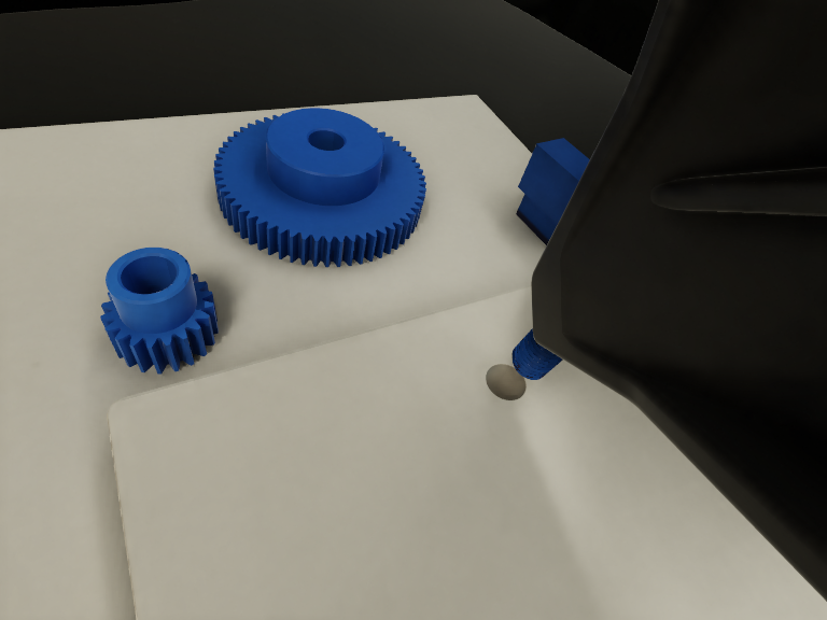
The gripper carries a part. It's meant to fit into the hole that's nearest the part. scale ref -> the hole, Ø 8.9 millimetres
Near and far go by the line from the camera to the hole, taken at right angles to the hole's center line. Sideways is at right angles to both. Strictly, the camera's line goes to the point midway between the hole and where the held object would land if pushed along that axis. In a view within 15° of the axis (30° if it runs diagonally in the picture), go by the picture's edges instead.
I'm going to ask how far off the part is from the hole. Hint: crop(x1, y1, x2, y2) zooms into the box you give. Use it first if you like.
crop(450, 330, 560, 440)
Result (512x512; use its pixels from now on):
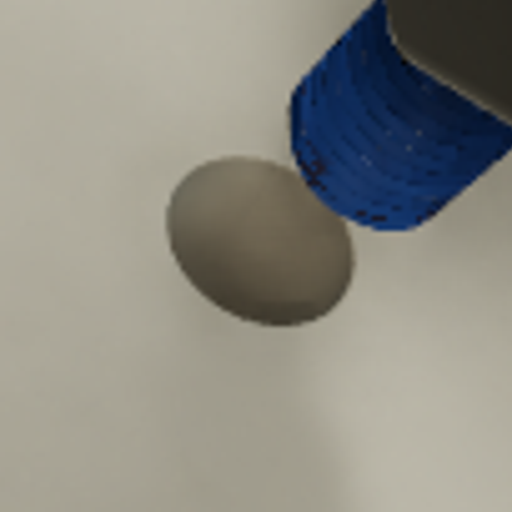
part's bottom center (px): [370, 144]
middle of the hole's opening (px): [261, 237]
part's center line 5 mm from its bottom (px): [417, 97]
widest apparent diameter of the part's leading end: 191 px
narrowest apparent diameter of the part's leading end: 153 px
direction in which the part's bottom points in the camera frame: [-0.21, 0.48, 0.85]
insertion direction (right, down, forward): [-0.19, 0.62, 0.76]
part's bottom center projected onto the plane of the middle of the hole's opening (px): [304, 241]
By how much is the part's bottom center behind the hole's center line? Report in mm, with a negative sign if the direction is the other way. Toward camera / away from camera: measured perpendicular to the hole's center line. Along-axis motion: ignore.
1
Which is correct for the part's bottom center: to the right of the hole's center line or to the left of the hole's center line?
right
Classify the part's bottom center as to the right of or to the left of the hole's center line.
right
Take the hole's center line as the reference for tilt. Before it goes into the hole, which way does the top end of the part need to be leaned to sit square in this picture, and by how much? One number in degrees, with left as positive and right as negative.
6.4°
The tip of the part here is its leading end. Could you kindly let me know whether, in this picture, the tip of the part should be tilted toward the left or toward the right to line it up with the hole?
The tip should be tilted toward the right.
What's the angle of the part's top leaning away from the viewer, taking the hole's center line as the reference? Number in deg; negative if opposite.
-6.9
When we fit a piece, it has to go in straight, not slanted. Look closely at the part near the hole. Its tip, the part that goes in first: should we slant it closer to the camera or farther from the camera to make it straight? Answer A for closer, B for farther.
A
